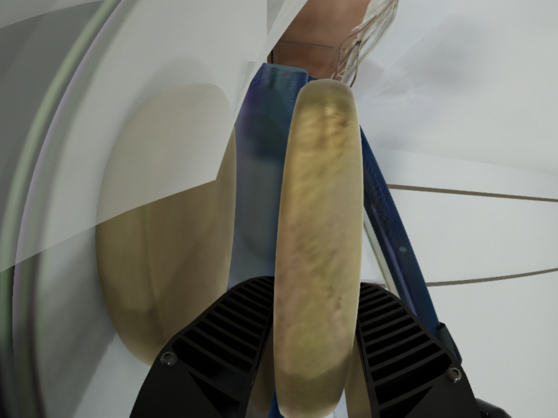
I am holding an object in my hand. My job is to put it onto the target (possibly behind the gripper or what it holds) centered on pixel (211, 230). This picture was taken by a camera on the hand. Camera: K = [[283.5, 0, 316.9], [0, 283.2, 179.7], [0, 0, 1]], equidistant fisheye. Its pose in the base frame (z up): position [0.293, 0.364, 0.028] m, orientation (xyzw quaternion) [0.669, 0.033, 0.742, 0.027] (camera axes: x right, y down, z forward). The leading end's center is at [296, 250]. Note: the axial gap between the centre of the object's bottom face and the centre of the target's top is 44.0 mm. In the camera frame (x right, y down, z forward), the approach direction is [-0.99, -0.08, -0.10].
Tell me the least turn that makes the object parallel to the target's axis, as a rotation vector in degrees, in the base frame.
[2, 6, 0]
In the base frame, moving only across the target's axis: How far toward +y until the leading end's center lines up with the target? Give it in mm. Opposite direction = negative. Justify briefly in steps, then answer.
Move toward the bottom of the picture ≈ -5.4 mm, along [-0.22, -0.98, 0.00]
Move further from the camera ≈ 20.4 mm, along [0.98, -0.22, 0.00]
y: -5.4 × -0.98 + 20.4 × -0.22 = 0.8 mm
Answer: 0.8
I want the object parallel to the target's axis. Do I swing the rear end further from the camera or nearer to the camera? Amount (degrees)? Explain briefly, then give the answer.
If it were straight, the object would be seen about 93° from end-on
It's seen about 87° from end-on
Its rear end leans 93 - 87 = 6° nearer to the camera, so its leading end points further from the camera
Answer: 6° further
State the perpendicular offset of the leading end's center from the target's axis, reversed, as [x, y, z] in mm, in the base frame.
[21.1, 0.9, 0.0]
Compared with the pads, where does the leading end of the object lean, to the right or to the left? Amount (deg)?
90° left
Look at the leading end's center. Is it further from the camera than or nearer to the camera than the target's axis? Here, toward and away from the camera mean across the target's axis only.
nearer
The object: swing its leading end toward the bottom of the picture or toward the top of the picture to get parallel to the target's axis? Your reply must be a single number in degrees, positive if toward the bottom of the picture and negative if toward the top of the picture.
0
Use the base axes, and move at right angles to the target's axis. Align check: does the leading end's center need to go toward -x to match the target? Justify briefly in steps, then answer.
Move toward the bottom of the picture ≈ -5.4 mm, along [-0.22, -0.98, 0.00]
Move further from the camera ≈ 20.4 mm, along [0.98, -0.22, 0.00]
x: -5.4 × -0.22 + 20.4 × 0.98 = 21.2 mm
Answer: no
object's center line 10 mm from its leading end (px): [318, 251]
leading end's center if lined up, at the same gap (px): [295, 238]
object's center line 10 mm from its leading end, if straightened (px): [318, 251]
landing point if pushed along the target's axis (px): [199, 240]
